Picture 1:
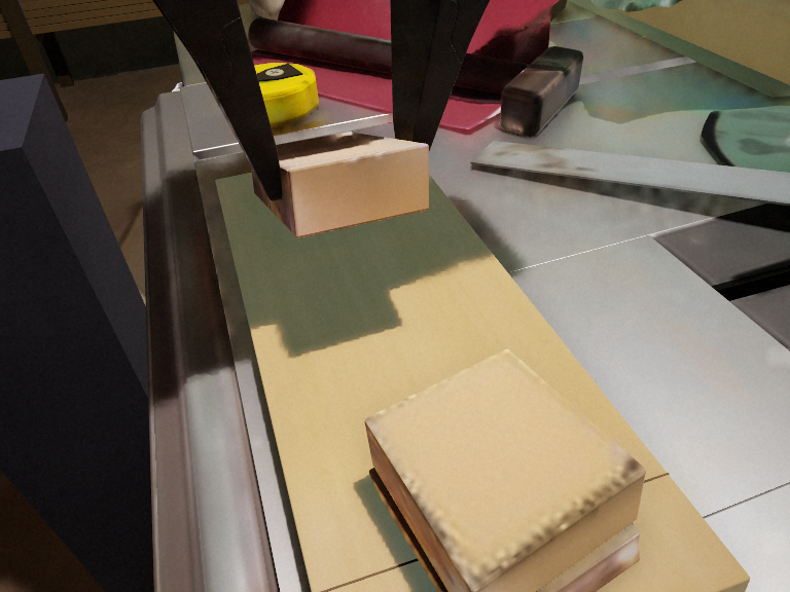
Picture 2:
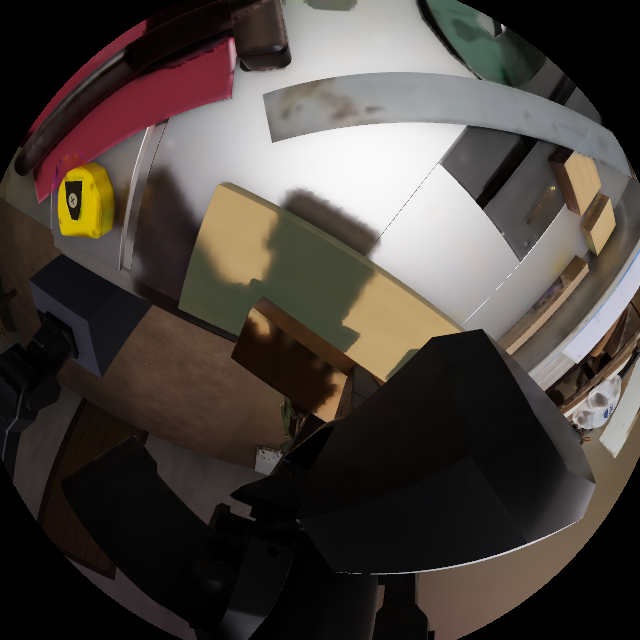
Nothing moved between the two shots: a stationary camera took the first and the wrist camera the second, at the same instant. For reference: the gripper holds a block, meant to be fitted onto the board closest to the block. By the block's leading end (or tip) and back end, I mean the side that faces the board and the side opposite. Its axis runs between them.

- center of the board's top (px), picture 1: (388, 306)
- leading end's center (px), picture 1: (331, 201)
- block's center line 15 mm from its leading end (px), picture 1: (323, 158)
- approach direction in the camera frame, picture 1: [0.05, 0.75, 0.65]
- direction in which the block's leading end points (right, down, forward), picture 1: [0.14, 0.93, 0.35]
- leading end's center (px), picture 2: (311, 362)
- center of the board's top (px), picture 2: (348, 330)
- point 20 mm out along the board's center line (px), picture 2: (351, 349)
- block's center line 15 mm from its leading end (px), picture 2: (303, 376)
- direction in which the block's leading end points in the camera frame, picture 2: [0.28, -0.42, 0.86]
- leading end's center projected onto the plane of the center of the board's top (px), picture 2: (312, 327)
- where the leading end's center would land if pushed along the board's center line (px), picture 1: (341, 275)

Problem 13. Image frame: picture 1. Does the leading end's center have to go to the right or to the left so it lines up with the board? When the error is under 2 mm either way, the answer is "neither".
right

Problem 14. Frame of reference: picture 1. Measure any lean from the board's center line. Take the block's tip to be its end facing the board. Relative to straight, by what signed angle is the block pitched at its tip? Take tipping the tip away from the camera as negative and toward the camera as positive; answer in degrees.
+21°

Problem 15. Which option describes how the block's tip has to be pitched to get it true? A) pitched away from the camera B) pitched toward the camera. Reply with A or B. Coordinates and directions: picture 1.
A

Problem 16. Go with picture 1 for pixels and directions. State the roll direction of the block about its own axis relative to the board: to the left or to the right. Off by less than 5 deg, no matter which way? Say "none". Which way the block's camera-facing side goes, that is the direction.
none

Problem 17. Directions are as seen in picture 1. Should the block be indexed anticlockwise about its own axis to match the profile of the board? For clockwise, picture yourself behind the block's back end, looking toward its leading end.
no

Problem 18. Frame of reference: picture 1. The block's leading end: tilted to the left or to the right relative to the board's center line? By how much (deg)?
right, 3 deg

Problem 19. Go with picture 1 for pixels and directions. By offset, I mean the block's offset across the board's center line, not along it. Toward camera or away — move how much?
21.0 mm toward the camera.
